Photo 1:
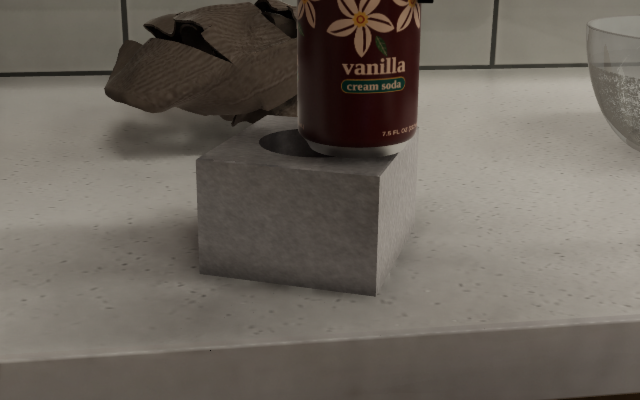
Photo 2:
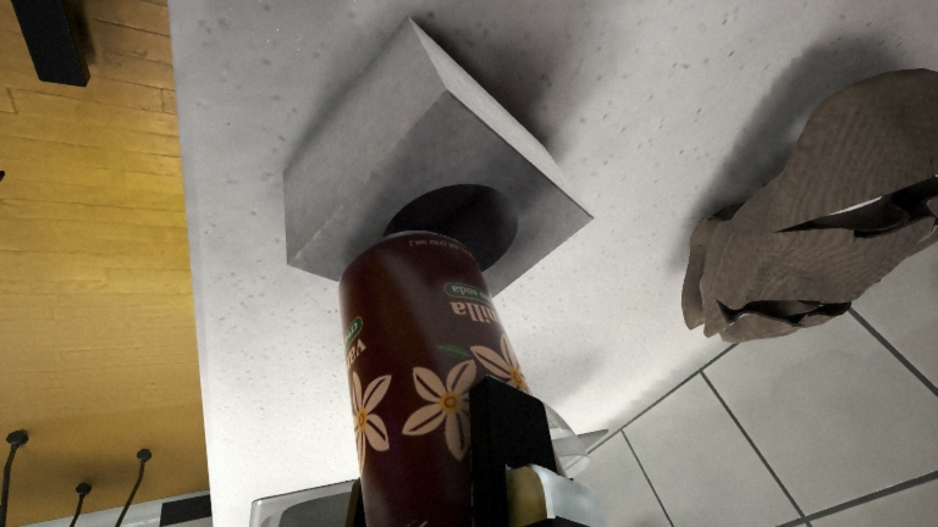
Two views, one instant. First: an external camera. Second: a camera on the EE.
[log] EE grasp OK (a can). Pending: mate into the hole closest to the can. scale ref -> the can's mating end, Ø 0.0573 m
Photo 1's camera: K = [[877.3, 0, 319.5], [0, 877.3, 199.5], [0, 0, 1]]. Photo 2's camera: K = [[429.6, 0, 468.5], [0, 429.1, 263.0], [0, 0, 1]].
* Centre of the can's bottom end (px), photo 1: (356, 145)
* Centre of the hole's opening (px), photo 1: (317, 142)
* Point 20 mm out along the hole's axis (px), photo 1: (317, 102)
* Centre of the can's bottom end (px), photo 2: (406, 270)
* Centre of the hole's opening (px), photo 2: (451, 241)
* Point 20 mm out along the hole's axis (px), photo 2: (465, 277)
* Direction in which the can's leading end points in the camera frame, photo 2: [-0.29, -0.73, 0.62]
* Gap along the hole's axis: 1.4 mm
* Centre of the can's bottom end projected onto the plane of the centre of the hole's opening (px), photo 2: (405, 267)
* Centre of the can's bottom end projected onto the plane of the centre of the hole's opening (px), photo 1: (356, 148)
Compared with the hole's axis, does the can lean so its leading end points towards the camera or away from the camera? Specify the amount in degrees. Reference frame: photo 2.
Away, 1°
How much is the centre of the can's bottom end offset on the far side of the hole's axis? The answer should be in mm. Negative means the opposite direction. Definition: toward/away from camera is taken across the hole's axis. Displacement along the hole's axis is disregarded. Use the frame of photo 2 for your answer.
7.2
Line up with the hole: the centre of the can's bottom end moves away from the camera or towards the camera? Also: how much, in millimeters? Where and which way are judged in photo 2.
Towards, 7.2 mm
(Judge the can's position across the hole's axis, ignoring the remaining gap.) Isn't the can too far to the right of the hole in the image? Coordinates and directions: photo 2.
No
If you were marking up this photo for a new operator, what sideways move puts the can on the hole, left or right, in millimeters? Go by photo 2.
Right, 21.5 mm
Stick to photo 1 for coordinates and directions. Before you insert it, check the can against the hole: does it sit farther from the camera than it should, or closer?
Closer
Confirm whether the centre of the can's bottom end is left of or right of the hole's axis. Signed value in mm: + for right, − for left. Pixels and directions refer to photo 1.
19.4
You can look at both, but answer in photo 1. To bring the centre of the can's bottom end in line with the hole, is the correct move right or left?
Left
